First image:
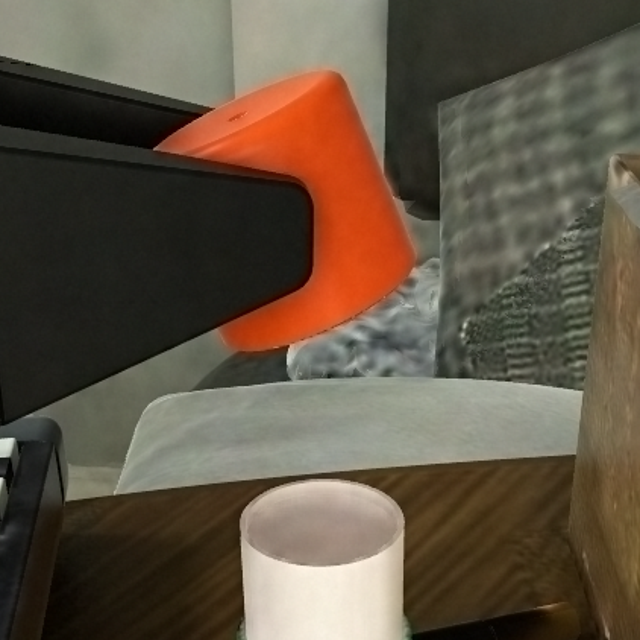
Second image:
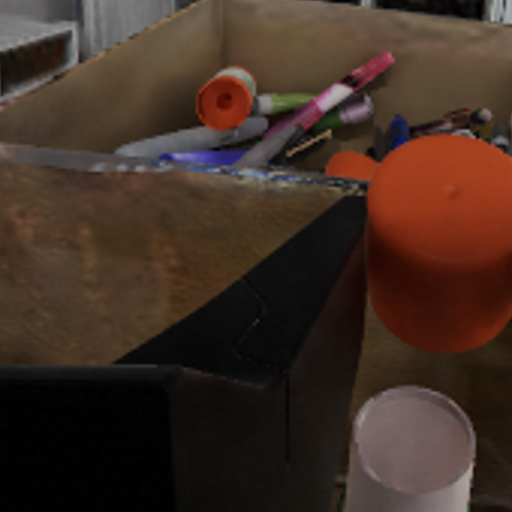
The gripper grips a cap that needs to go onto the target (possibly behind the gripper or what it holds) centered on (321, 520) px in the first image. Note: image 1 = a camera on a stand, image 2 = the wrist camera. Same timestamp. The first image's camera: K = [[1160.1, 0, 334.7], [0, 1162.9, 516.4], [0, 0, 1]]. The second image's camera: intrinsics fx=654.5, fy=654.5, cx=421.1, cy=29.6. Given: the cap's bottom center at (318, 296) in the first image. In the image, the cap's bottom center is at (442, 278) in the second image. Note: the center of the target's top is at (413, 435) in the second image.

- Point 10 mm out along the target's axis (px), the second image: (418, 390)
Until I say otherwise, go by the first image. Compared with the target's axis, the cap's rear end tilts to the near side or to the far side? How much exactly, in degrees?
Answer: Far side, 2°
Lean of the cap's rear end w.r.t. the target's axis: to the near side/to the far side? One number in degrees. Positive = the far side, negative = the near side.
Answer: 2
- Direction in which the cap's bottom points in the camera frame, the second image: [-0.04, 0.80, 0.60]
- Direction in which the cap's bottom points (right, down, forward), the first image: [0.39, 0.80, 0.46]
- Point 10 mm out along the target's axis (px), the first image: (320, 456)
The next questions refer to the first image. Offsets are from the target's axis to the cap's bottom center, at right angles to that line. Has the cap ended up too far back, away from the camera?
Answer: No
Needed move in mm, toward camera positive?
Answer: -1.9 mm
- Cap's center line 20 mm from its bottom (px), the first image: (249, 142)
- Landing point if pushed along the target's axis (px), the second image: (423, 435)
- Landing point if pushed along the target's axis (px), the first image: (323, 527)
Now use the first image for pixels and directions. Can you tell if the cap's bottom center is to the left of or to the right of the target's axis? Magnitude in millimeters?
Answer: Right, 0.2 mm
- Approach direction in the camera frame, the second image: [-0.09, 0.96, 0.26]
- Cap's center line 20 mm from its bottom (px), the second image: (450, 204)
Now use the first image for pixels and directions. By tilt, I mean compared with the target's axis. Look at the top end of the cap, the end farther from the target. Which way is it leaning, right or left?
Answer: Left
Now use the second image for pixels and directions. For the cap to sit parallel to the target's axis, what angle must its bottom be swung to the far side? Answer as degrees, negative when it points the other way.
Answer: -22
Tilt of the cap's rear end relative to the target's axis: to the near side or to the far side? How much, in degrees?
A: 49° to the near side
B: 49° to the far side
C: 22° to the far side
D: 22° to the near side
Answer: D
